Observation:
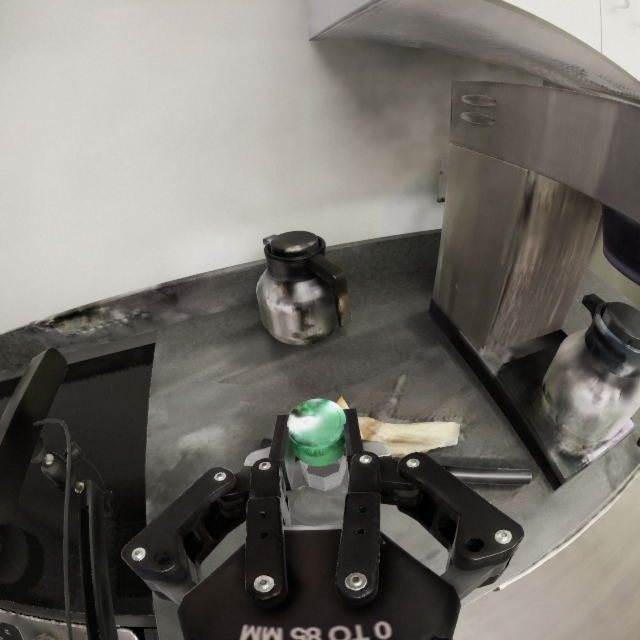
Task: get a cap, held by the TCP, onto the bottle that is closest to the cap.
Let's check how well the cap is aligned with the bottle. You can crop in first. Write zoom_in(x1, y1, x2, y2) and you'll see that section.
zoom_in(260, 380, 370, 490)
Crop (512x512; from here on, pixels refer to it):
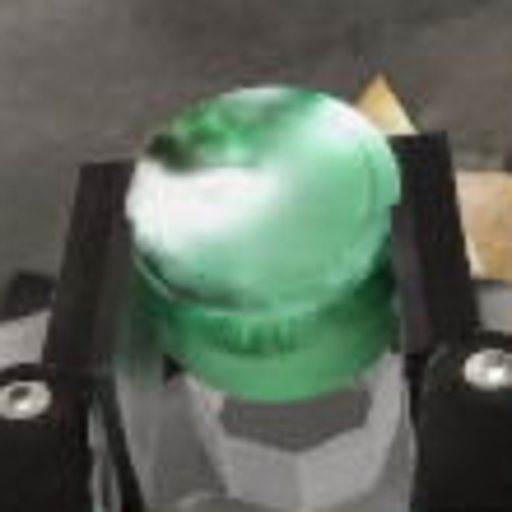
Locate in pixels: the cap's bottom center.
(280, 289)
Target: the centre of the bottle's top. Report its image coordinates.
(292, 371)
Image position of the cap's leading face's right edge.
(411, 269)
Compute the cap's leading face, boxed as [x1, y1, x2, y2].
[151, 183, 412, 404]
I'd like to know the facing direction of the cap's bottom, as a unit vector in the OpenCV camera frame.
[0.11, 0.79, 0.60]
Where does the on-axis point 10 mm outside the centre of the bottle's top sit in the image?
(287, 332)
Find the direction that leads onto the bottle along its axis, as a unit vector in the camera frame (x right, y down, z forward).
[0.06, 0.79, 0.62]
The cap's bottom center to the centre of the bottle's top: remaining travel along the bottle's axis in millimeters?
10 mm
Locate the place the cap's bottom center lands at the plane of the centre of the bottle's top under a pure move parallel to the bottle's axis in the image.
(285, 329)
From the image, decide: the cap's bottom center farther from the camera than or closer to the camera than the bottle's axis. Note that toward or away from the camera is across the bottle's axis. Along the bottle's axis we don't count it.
Farther
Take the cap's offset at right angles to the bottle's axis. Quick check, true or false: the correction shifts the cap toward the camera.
True
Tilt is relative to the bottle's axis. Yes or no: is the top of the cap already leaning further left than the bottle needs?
yes
